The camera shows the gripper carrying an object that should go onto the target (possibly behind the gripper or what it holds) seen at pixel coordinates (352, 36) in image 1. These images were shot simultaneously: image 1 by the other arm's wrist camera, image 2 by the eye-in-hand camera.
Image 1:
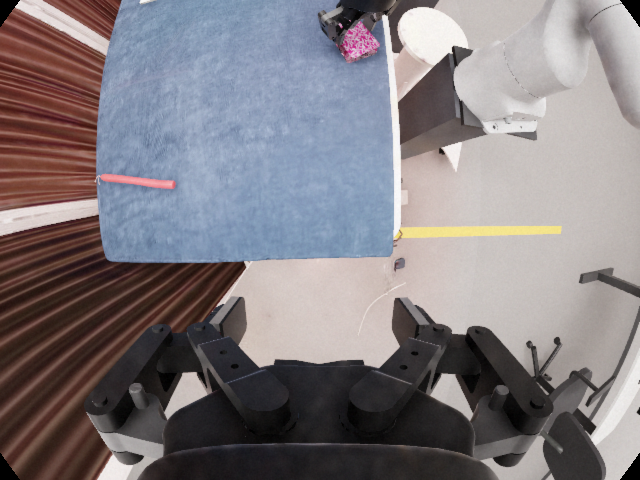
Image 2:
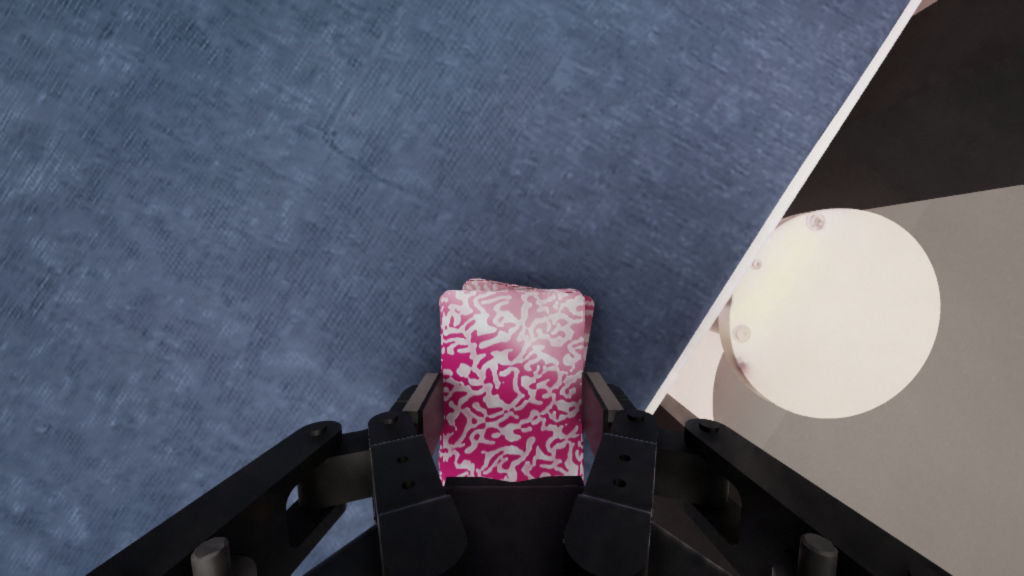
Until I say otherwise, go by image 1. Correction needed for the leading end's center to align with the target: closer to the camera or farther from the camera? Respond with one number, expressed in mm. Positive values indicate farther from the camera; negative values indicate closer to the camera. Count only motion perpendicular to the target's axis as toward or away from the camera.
+0.7
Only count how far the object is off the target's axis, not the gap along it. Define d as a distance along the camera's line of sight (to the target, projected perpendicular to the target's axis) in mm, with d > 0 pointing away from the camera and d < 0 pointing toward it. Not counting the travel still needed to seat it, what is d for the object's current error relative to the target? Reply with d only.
-0.7
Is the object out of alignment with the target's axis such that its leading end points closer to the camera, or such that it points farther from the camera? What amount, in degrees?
0 degrees
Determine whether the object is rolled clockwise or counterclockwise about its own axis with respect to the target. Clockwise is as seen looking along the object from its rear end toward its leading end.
counterclockwise
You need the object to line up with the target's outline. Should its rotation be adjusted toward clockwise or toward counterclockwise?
It should be adjusted toward clockwise.
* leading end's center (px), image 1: (352, 34)
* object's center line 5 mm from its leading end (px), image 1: (352, 33)
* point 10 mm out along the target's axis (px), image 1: (352, 33)
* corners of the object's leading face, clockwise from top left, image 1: (323, 24), (350, 12), (381, 45), (354, 59)
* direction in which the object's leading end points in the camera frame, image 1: [-0.02, -0.19, 0.98]
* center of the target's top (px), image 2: (515, 386)
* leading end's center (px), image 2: (514, 392)
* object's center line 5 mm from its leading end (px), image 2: (514, 397)
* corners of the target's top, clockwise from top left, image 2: (463, 278), (596, 298), (565, 490), (436, 473)
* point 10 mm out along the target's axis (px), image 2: (515, 394)
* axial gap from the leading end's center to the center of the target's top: 6.2 mm
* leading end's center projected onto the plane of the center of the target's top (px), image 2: (514, 387)
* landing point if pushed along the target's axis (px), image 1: (352, 36)
